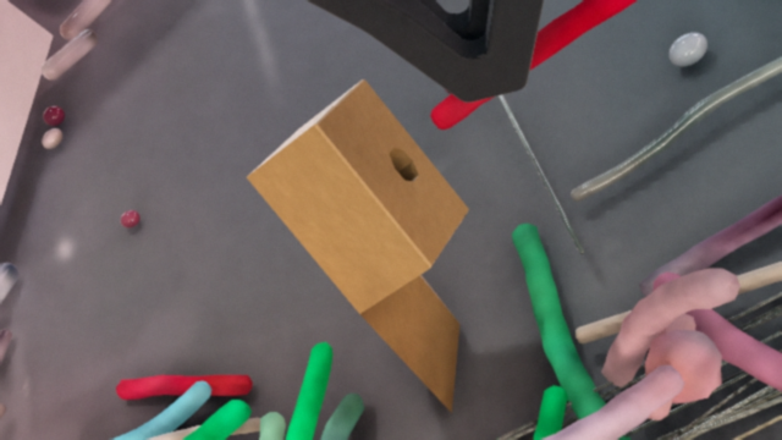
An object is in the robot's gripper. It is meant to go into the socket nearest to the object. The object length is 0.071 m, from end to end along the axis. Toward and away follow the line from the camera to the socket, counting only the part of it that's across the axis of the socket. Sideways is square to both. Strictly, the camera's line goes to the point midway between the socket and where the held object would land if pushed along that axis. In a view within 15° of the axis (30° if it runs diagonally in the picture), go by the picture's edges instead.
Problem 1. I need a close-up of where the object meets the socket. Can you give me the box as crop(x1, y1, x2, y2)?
crop(350, 70, 490, 210)
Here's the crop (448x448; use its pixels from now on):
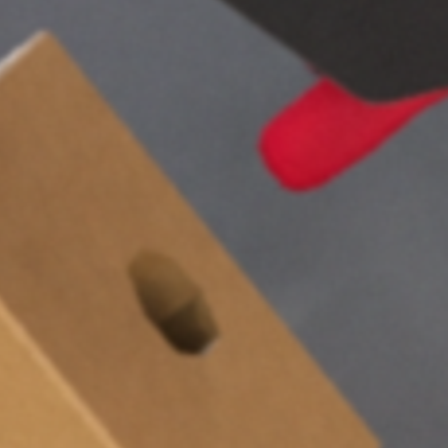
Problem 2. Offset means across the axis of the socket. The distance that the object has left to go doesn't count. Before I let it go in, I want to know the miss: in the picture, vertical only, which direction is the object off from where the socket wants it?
Up
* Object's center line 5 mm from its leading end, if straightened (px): [326, 129]
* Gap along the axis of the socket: 14.4 mm
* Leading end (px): [273, 167]
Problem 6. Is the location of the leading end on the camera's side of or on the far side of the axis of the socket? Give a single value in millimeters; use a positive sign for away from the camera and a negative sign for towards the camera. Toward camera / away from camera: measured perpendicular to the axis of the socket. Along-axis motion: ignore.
-2.8
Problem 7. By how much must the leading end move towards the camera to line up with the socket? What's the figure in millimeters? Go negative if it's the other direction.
-2.8
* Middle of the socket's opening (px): [174, 304]
